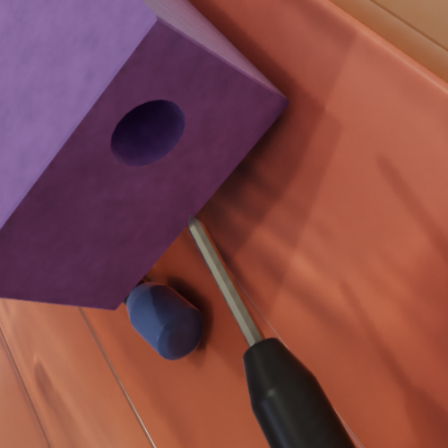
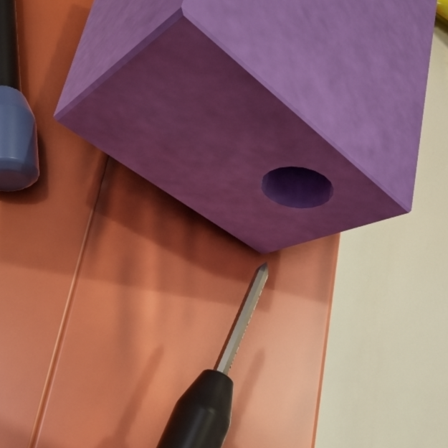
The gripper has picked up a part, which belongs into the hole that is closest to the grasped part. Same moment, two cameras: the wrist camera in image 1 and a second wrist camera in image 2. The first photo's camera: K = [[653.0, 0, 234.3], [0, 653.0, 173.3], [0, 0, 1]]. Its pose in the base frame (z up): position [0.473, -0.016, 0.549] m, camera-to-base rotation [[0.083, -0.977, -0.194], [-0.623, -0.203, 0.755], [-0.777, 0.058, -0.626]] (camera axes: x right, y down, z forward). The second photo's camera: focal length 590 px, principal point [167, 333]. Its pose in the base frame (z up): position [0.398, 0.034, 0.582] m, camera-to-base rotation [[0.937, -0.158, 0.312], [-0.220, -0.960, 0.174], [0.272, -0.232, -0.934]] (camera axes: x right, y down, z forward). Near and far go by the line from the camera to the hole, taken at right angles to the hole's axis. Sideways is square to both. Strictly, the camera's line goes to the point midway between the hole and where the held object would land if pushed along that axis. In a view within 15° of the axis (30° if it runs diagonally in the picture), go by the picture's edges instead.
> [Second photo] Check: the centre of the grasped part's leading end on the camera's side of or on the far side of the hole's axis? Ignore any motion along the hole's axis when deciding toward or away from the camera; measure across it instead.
camera's side
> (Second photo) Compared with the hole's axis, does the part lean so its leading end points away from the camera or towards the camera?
away
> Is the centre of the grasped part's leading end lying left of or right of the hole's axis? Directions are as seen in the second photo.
left
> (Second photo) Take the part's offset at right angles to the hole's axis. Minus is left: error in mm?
-3 mm
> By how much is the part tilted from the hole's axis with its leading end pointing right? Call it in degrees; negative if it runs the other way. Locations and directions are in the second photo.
10
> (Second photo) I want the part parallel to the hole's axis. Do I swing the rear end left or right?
right
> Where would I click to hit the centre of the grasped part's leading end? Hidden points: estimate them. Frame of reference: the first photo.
[188, 213]
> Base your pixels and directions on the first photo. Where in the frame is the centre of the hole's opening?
[148, 134]
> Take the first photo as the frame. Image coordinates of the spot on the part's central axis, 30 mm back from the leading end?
[287, 399]
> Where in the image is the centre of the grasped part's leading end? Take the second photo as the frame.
[266, 261]
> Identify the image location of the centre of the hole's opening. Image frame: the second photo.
[296, 188]
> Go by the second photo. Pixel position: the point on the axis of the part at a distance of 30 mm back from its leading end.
[200, 419]
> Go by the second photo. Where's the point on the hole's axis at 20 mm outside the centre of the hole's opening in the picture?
[277, 288]
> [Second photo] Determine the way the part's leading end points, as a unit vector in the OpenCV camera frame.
[0.40, -0.86, 0.32]
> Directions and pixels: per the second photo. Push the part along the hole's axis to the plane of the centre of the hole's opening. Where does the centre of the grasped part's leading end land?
[282, 182]
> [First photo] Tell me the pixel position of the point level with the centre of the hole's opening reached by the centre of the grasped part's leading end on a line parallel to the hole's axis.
[141, 148]
